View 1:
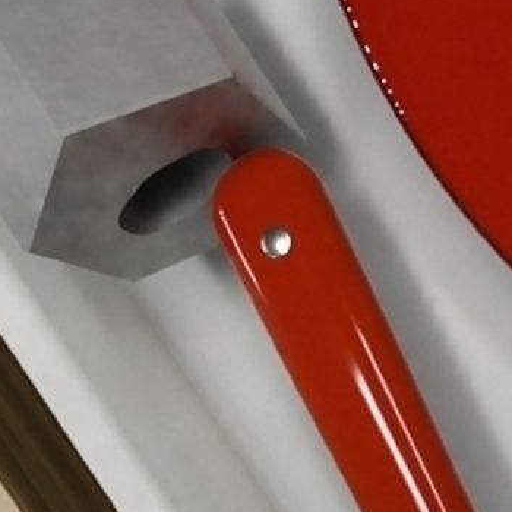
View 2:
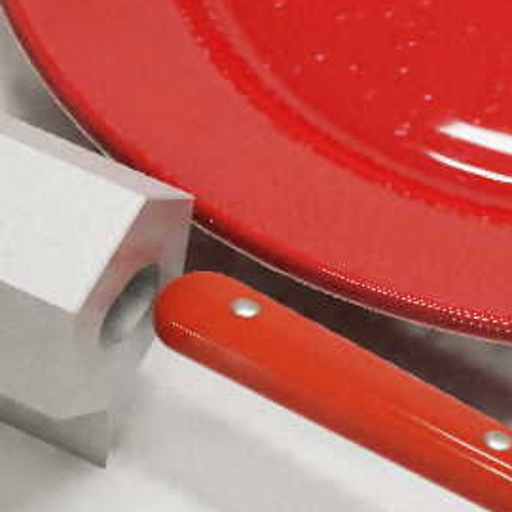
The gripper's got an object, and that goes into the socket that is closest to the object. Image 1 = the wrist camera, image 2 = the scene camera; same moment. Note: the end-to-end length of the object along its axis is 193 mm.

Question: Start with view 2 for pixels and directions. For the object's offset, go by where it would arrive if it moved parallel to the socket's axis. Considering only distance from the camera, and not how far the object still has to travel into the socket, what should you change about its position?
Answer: Move it closer to the camera

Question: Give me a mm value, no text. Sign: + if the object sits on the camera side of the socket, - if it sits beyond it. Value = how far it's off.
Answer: -11.2

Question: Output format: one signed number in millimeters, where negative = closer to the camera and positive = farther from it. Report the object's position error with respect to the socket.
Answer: 11.2

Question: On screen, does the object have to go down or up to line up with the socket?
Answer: Down

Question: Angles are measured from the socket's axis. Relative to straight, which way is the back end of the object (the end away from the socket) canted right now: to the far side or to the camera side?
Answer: Camera side

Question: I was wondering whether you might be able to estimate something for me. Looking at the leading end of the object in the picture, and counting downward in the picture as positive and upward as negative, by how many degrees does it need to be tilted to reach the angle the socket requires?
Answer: +3°

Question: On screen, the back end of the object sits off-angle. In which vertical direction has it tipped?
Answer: Down
